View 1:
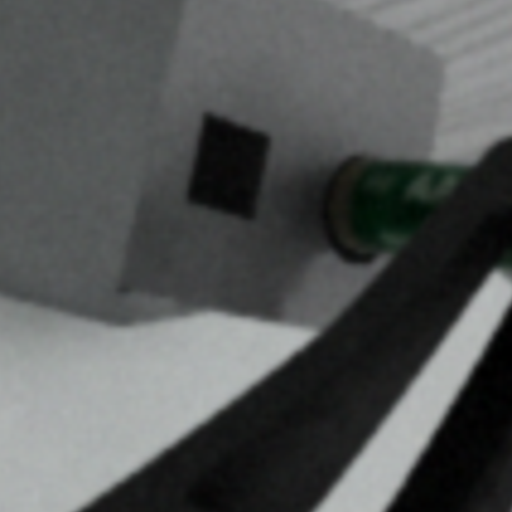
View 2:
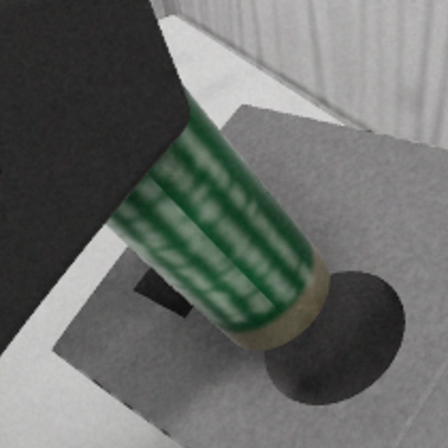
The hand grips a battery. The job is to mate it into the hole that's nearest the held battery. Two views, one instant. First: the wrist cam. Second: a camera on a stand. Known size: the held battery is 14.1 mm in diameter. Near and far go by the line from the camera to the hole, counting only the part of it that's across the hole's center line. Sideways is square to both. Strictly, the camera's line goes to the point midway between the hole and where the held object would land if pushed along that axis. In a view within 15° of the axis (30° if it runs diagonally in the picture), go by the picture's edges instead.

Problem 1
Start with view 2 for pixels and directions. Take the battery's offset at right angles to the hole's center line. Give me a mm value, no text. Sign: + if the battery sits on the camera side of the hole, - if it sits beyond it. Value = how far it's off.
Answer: -5.3

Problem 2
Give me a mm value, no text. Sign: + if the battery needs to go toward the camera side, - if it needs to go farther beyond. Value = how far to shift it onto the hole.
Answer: 5.3

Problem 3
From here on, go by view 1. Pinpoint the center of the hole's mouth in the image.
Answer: [363, 209]

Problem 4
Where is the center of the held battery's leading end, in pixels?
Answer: [360, 204]

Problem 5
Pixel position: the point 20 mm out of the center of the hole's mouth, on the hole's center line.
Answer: [463, 216]

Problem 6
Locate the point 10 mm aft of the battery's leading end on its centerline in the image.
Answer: [409, 209]

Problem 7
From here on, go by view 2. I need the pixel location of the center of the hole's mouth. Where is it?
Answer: [332, 335]

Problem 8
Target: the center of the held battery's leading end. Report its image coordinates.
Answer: [278, 299]

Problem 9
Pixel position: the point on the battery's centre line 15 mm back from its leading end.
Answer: [206, 223]

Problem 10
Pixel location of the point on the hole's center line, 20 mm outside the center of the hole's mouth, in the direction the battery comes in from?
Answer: [247, 232]

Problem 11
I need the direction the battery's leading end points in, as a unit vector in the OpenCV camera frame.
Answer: [0.39, 0.53, 0.75]

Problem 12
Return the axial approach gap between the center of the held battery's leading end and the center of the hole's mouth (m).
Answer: 0.0047 m

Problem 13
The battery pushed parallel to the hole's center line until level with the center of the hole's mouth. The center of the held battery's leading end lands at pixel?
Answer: [296, 320]

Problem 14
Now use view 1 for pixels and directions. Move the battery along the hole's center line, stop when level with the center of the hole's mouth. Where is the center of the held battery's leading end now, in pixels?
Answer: [338, 202]
